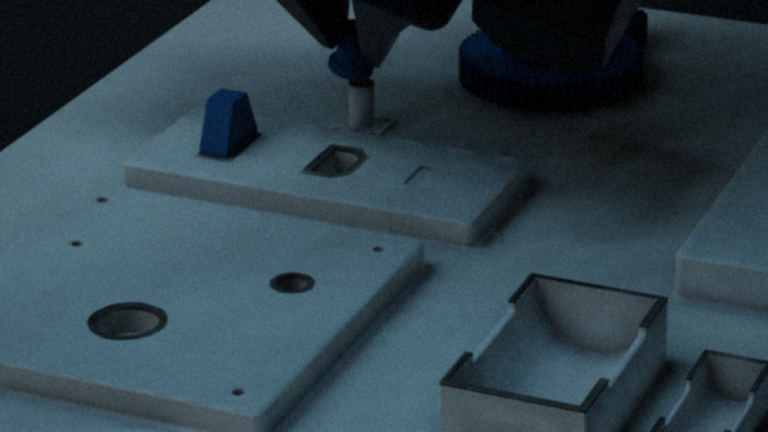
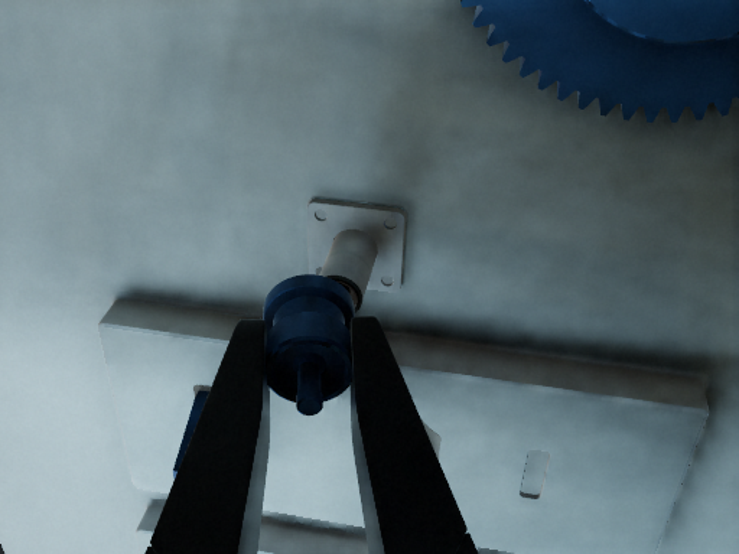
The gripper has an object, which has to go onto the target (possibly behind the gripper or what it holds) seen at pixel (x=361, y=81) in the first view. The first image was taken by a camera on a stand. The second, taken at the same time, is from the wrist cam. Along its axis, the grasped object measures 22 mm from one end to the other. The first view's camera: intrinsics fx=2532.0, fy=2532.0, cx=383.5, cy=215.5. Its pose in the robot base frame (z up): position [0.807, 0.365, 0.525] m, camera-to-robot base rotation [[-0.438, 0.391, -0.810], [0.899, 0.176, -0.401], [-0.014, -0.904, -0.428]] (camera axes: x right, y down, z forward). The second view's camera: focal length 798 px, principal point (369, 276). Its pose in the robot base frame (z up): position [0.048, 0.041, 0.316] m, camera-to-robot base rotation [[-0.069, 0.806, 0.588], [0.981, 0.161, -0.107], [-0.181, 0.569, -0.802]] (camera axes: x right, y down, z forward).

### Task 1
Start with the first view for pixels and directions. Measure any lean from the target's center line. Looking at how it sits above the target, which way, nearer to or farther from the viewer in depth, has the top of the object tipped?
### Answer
Toward the viewer

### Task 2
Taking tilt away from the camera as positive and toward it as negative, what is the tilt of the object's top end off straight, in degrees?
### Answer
-6°

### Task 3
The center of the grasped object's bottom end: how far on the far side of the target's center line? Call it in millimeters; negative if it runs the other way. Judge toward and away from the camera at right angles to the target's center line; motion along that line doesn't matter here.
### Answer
1.4

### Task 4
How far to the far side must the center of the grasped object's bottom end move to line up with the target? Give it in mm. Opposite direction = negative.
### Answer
-1.4

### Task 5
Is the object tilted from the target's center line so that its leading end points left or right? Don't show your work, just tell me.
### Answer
left

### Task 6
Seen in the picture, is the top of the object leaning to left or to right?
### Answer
right
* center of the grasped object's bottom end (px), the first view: (349, 69)
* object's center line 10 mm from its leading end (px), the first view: (356, 42)
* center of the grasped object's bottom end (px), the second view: (308, 309)
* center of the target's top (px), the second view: (337, 297)
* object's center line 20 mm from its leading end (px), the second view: (309, 395)
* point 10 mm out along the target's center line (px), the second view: (323, 335)
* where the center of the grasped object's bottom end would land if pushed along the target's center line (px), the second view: (314, 296)
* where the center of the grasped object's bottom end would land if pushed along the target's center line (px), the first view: (350, 80)
